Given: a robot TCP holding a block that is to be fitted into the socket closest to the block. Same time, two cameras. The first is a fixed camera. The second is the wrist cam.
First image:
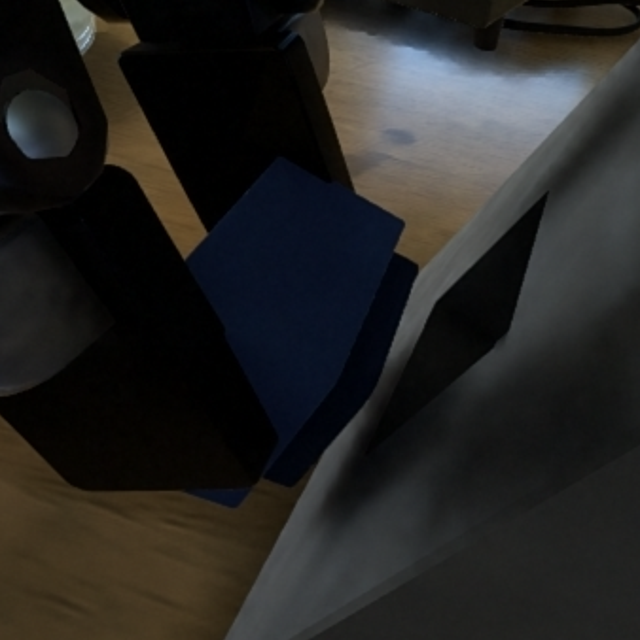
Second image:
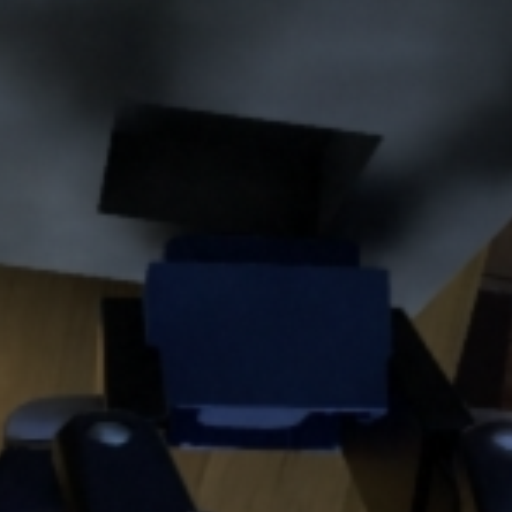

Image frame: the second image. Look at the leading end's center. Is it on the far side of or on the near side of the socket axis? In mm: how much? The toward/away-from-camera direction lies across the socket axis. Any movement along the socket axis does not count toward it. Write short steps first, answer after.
The second image: leading end at (251, 267), socket at (227, 178)
The first image: leading end at (358, 370), socket at (462, 314)
Let g be the gap along the axis, d the offset away from the second image's camera, and s the offset to the right in the second image
s ≈ 4.2 mm
In the second image it looks 12.5 mm out along the axis: 0.89 g + 0.46 d - 0.01 s = 12.5
In the first image it looks 14.5 mm across the axis (down is positive): 0.83 d + 0.56 s = 14.5
Solving: g = 6.5 mm, d = 14.6 mm
Answer: Far side, 14.6 mm
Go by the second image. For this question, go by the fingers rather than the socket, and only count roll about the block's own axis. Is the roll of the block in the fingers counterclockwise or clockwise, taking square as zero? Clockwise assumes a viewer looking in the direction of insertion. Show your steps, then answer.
Across its leading end, its midline runs from (159, 265) to (342, 270)
Square in the fingers, that would run from (159, 264) to (342, 271)
So it's rolled about 2° counterclockwise
Answer: Counterclockwise
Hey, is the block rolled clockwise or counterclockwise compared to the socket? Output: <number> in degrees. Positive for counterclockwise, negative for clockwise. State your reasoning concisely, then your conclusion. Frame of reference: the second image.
Across its leading end, its midline runs from (159, 265) to (342, 270)
Matched to the socket, that would run from (159, 263) to (341, 272)
So it's rolled about 3° counterclockwise
Answer: 3
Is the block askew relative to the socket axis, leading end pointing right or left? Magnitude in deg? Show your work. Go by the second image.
Leading end at (251, 267)
20 mm back along its center line: (252, 403)
If it were straight, that would be at (241, 400)
The difference has a component of 11.1 px right
At about 7.25 px/mm, that's 11.1 / 7.25 = 1.5 mm
Its back end leans asin(1.5 / 20) = 4° that way, so its leading end points left
Answer: Left, 4 degrees
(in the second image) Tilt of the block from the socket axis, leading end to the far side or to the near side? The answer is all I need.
Near side
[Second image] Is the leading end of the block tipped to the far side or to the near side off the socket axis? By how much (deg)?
Near side, 4 degrees
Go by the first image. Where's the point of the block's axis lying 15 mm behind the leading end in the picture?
(254, 323)
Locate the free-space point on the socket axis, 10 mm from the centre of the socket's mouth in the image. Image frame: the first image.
(403, 275)
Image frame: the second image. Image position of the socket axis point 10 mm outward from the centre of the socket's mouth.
(221, 246)
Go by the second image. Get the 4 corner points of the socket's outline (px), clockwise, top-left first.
(117, 99), (385, 135), (316, 242), (96, 213)
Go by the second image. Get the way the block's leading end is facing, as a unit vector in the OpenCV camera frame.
[0.03, -0.97, 0.25]
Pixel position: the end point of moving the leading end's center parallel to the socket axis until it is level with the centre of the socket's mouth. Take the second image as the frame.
(254, 226)
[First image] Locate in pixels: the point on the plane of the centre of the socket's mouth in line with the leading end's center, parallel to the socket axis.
(397, 393)
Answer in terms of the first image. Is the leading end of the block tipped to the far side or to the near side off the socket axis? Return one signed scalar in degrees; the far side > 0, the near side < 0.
1
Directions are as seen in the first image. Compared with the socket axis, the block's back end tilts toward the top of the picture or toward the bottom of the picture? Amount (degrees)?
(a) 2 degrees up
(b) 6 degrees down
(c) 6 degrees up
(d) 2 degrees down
b
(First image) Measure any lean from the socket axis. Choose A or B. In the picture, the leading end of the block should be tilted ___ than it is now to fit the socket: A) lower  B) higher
A
